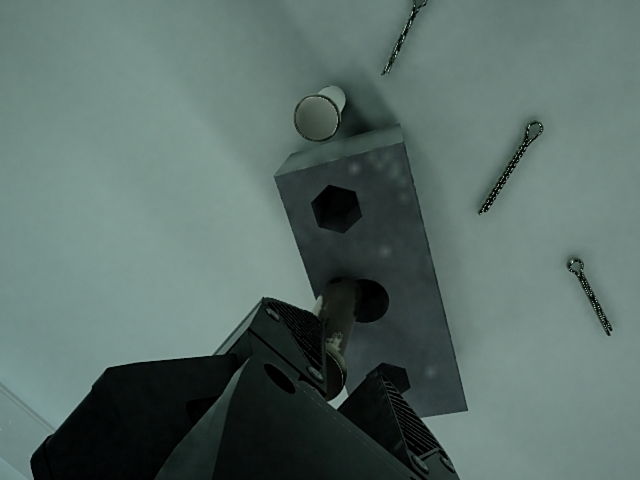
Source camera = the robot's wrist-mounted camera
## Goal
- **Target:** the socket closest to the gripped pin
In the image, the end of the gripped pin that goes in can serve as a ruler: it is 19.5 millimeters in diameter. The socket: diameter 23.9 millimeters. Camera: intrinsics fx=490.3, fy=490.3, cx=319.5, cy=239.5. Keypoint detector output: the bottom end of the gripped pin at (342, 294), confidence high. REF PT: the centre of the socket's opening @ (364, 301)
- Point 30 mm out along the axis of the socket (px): (361, 336)
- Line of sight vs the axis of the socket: 29°
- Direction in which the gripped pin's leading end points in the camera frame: [0.23, -0.34, 0.91]
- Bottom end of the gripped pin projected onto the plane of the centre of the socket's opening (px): (342, 293)
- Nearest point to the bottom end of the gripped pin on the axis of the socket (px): (363, 303)

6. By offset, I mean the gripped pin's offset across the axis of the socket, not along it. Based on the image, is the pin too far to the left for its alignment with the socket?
Yes

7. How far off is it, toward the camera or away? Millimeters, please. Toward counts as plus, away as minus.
+3 mm

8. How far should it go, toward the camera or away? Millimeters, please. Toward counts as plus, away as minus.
-3 mm

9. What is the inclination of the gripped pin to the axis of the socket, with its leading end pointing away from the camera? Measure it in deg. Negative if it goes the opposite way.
1
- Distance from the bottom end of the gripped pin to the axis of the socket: 11 mm
